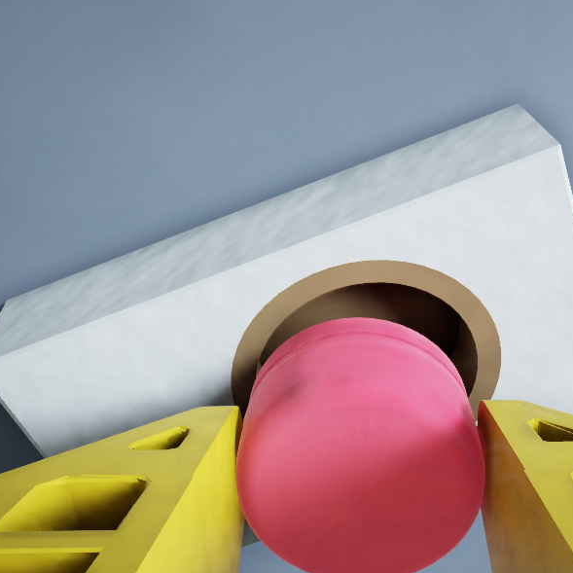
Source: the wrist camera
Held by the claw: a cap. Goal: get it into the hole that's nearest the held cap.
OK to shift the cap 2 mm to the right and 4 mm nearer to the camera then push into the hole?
Not yet. Swing the cap's rear end 5.8 deg to the right and 8.3 deg further from the camera, pivoting on its leading end. Then make that move, and push it straight in.
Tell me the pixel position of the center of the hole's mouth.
(368, 377)
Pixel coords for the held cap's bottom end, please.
(358, 413)
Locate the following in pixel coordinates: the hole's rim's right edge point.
(477, 353)
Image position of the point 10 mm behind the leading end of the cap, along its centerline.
(359, 459)
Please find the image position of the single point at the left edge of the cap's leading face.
(252, 429)
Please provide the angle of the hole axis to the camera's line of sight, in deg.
40.7
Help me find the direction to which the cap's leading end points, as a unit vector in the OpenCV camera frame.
[0.02, -0.34, 0.94]
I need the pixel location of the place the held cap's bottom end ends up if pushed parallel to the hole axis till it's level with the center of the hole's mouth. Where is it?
(355, 399)
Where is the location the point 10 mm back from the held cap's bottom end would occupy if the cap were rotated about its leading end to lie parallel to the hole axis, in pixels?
(368, 466)
